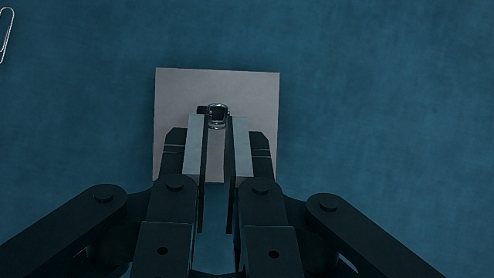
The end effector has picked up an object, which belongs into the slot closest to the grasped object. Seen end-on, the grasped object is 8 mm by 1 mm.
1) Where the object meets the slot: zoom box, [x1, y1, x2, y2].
[170, 80, 270, 180]
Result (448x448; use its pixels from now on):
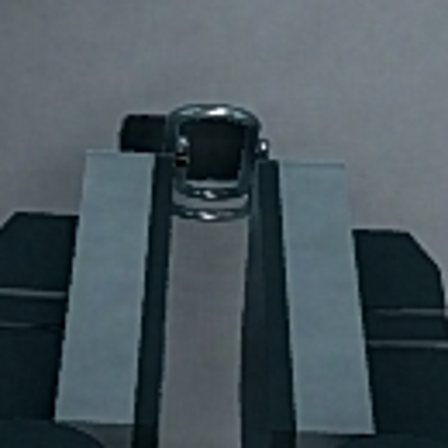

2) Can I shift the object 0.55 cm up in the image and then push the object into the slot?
Not yet. Tilt the object's rear end 17.6° down in the image, pivoting on its leading end. Then make that move, and slide it straight in.

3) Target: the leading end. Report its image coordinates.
(207, 217)

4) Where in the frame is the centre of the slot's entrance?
(188, 149)

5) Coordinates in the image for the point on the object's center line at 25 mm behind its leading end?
(217, 124)

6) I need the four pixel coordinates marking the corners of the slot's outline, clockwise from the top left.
(118, 113), (260, 119), (257, 184), (116, 179)

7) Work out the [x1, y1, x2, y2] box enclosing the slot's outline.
[116, 113, 260, 184]

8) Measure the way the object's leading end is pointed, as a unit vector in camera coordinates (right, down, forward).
[-0.08, 0.25, 0.96]

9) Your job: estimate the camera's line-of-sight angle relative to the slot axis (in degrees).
0.8°

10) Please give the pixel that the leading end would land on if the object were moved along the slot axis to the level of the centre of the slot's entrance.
(202, 209)

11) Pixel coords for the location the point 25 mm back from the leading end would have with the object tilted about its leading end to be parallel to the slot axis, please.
(214, 228)
